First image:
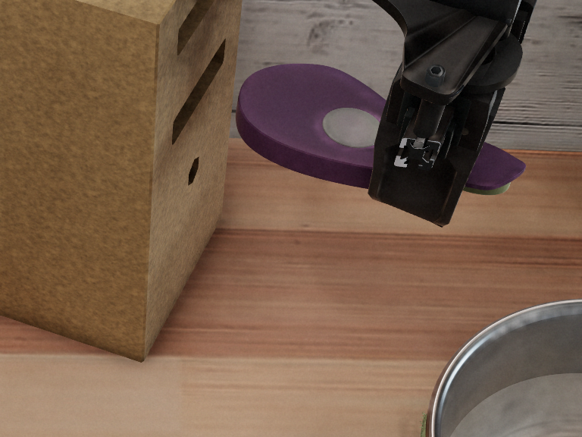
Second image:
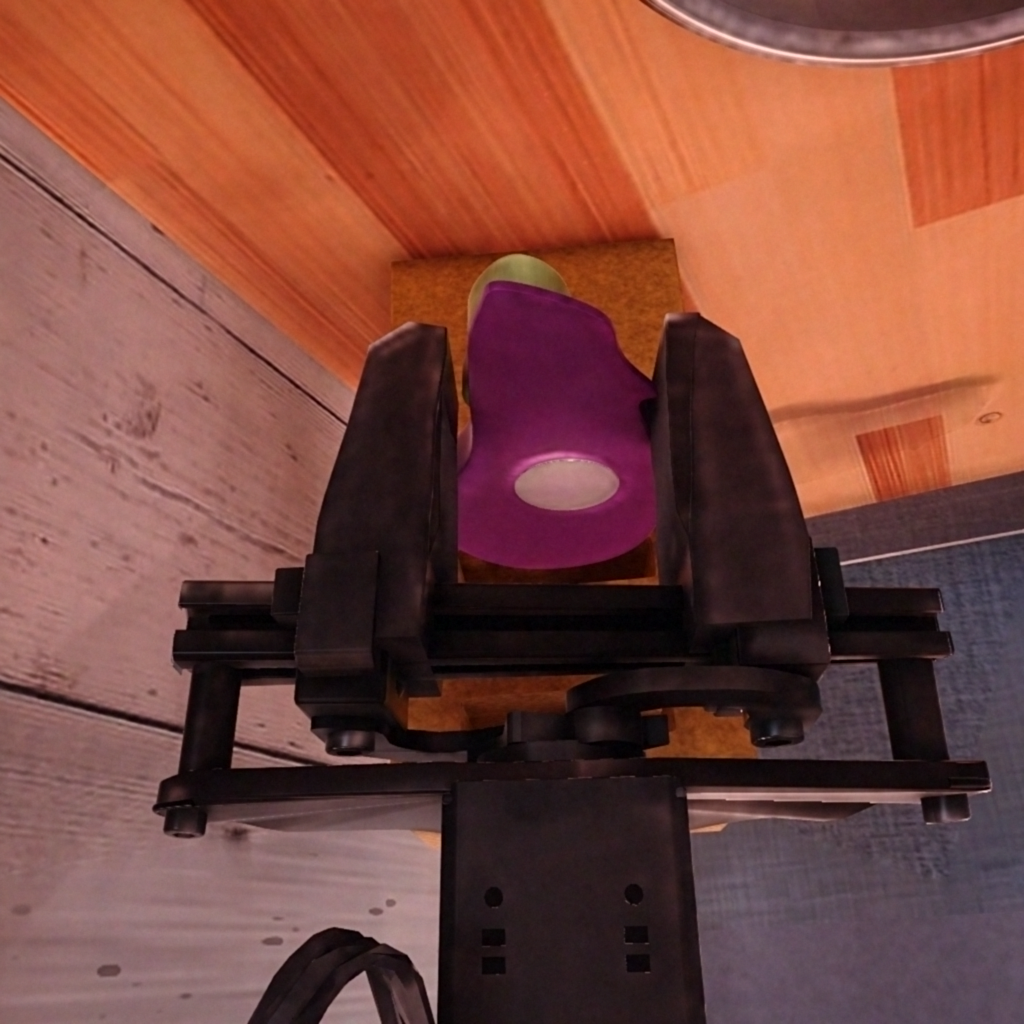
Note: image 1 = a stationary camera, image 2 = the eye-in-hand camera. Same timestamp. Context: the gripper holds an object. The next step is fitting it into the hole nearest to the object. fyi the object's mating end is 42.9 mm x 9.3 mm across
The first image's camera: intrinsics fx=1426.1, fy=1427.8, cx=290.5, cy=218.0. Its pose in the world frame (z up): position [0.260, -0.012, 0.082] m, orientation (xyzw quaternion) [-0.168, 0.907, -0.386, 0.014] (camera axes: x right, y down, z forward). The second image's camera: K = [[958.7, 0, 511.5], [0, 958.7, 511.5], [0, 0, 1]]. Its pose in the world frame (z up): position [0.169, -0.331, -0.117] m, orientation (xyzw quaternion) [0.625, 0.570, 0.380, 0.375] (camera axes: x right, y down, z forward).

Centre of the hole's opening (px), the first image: (199, 90)
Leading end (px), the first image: (240, 94)
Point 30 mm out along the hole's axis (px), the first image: (292, 118)
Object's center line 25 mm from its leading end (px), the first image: (318, 118)
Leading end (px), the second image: (550, 550)
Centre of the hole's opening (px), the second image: (554, 563)
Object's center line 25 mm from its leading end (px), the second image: (545, 495)
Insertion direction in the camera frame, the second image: [0.06, 0.43, 0.90]
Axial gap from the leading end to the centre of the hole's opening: 12.7 mm
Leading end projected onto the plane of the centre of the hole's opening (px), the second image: (551, 573)
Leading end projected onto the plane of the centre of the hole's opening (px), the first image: (200, 83)

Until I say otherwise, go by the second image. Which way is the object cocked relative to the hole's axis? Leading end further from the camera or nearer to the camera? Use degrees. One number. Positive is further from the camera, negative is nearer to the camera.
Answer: -1

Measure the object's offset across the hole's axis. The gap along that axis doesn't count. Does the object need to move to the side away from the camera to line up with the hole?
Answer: Yes

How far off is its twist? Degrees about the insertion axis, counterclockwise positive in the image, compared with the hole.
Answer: -2

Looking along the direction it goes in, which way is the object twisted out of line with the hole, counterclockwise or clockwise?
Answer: It's twisted 2° clockwise out of line.

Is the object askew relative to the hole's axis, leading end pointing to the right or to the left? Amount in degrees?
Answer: 1 deg right
